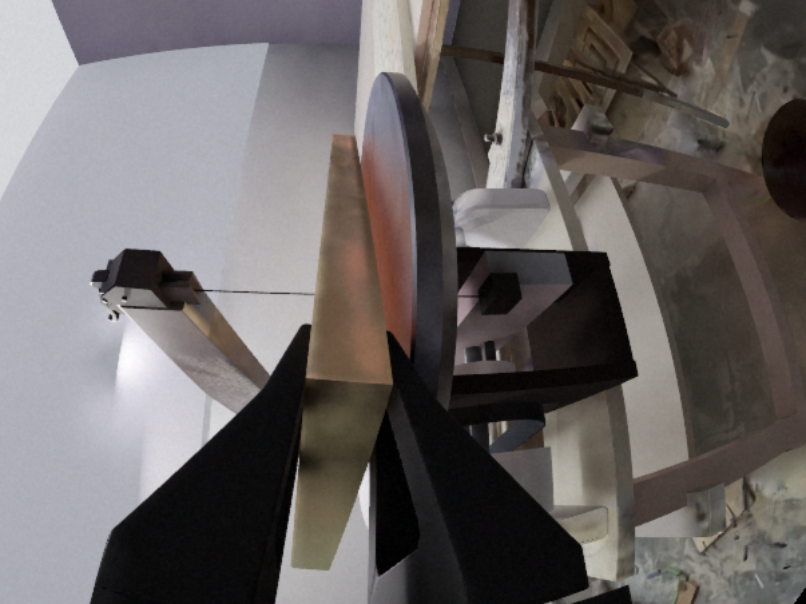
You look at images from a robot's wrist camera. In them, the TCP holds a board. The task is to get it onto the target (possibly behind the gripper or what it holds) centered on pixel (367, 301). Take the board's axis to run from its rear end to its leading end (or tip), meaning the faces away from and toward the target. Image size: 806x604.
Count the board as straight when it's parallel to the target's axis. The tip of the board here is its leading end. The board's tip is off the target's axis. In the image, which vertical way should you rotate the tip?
Up
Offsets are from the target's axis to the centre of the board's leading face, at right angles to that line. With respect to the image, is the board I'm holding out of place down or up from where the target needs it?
down
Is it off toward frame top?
No
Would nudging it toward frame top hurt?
No
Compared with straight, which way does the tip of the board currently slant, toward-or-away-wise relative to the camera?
Away from the camera
